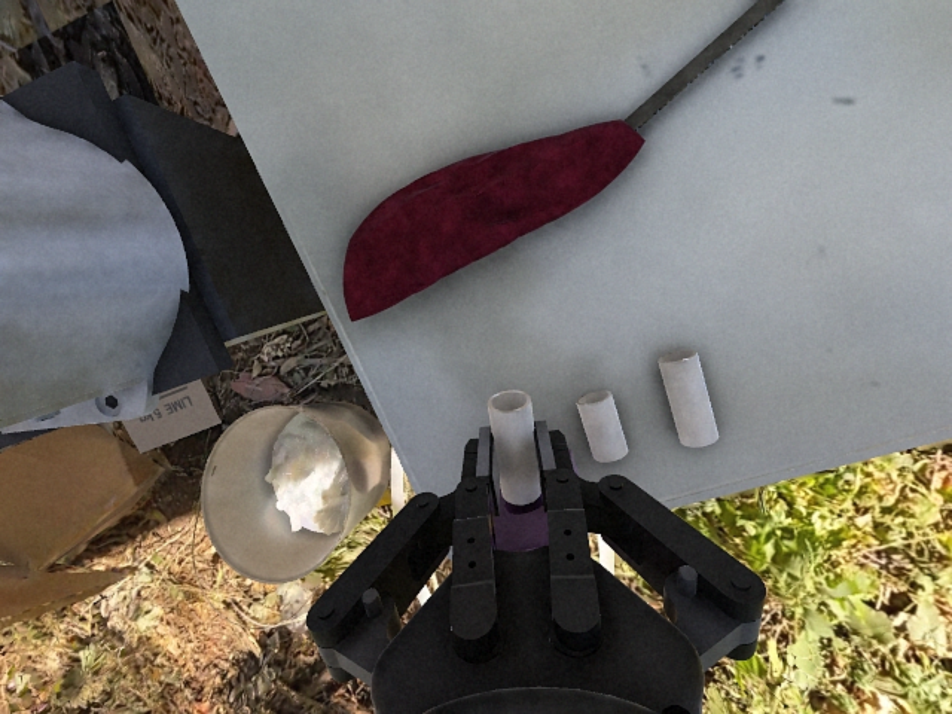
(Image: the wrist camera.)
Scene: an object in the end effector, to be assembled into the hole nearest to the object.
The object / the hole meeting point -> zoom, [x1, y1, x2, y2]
[420, 340, 610, 530]
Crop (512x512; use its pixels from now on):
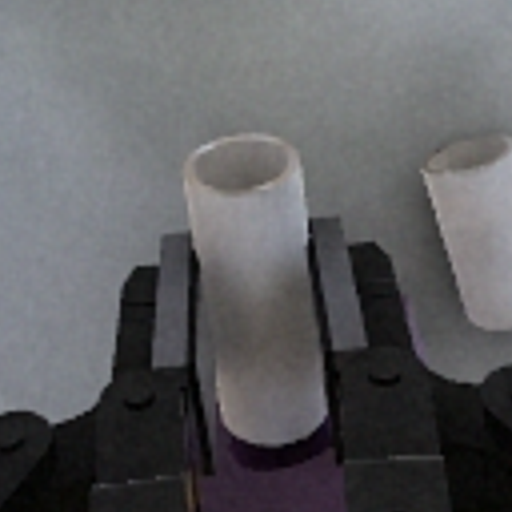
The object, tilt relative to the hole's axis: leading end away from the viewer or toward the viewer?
Away
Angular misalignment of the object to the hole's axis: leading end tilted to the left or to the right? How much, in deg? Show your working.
Leading end at x=274, y=406
50 mm back along its center line: x=240, y=163
If it were straight, that would be at x=186, y=149
The difference has a component of 45.9 px to the right
At about 6.0 px/mm, that's 45.9 / 6.0 = 7.6 mm
Its tail end leans asin(7.6 / 50) = 9° that way, so its leading end points to the left
=> 9° left
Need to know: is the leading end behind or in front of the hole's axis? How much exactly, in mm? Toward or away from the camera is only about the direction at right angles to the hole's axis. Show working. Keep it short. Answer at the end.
Leading end at x=274, y=406, hole at x=287, y=432
Gap along the axis ≈ 6.5 mm
Pushed straight in, it lands at x=285, y=438
Its miss has a component of 4.5 px toward the viewer
Scale that way ≈ 2.88 px/mm
Offset = 4.5 / 2.88 = 1.6 mm
=> 1.6 mm in front
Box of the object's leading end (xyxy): [220, 371, 328, 445]
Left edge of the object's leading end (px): x=221, y=418
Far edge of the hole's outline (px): x=277, y=404
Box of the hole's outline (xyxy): [228, 397, 346, 470]
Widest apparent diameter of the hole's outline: 123 px
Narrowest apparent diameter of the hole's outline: 64 px
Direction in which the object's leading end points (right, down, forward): [0.15, 0.90, 0.41]
